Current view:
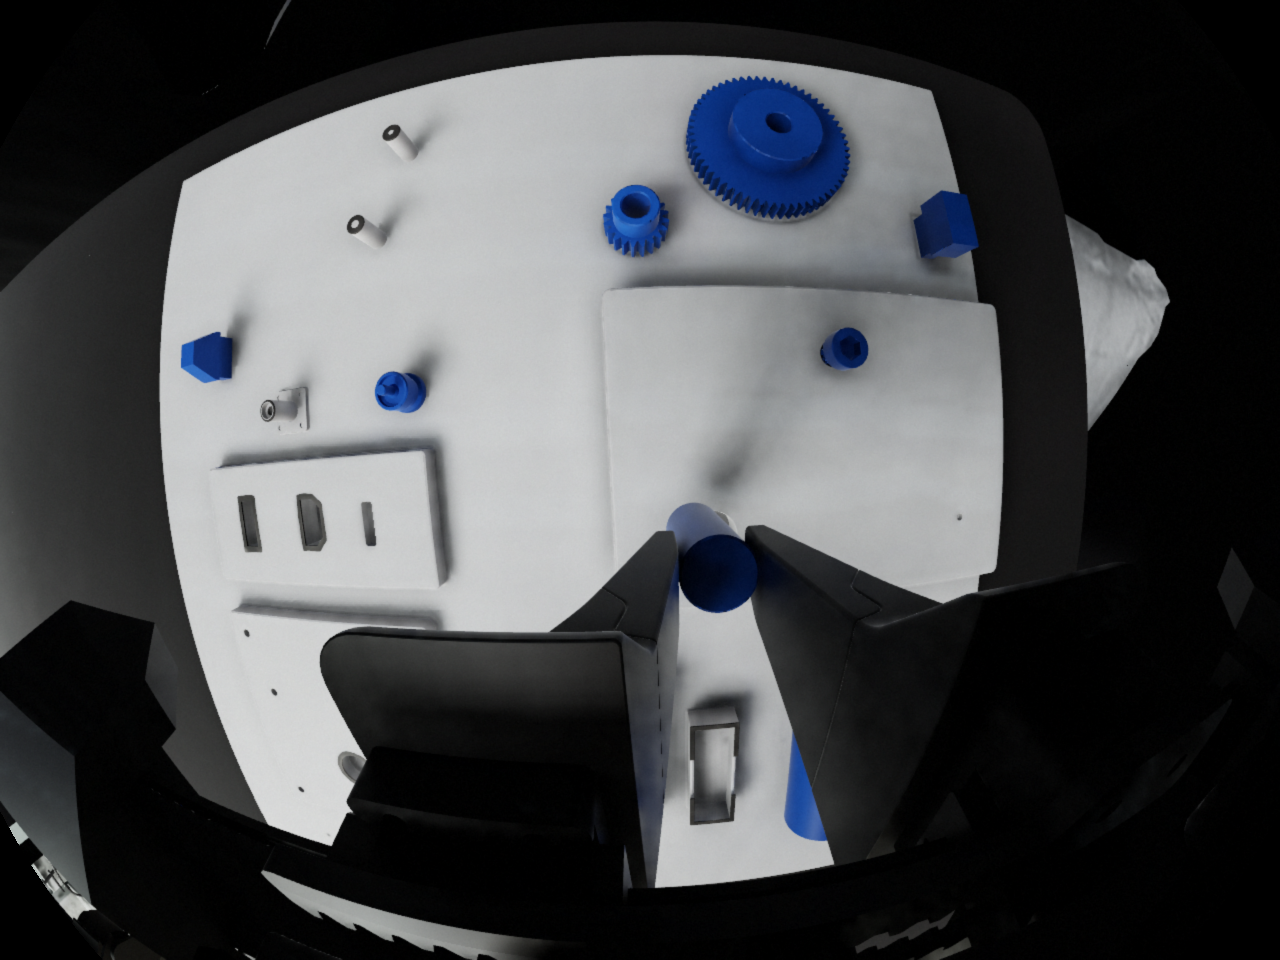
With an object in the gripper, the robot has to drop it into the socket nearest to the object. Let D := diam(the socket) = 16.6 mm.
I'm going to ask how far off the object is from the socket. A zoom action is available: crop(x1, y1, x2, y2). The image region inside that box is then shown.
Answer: crop(610, 430, 790, 610)
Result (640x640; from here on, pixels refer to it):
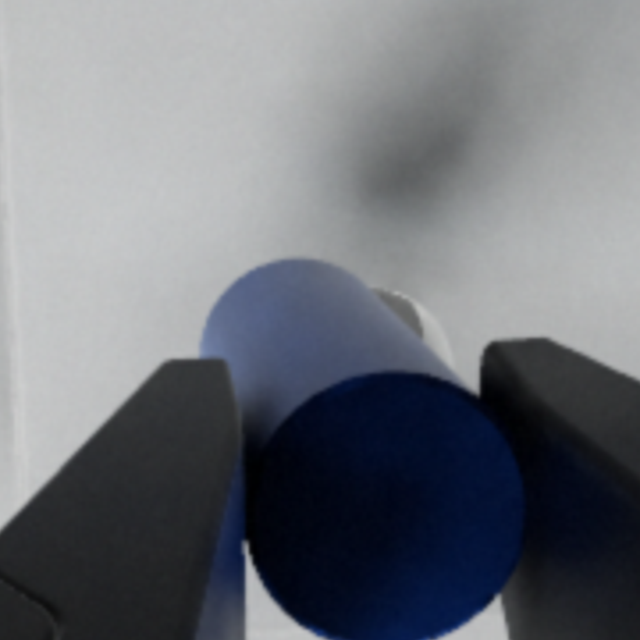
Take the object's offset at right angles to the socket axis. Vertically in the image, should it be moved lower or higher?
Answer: Lower
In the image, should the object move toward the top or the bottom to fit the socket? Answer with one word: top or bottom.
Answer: bottom
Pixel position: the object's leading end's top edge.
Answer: (298, 257)
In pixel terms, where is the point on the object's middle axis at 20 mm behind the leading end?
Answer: (326, 404)
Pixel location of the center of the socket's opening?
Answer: (361, 379)
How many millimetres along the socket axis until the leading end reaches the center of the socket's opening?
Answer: 13.5 mm
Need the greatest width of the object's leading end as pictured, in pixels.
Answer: 196
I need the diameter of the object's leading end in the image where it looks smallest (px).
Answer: 189
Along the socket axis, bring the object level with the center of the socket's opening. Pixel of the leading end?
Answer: (280, 323)
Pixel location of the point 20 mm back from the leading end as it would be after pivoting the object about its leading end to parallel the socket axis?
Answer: (327, 412)
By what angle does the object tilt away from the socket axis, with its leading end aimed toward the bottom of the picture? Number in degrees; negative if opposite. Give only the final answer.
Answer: 2
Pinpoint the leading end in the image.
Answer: (296, 354)
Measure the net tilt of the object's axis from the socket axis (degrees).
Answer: 2
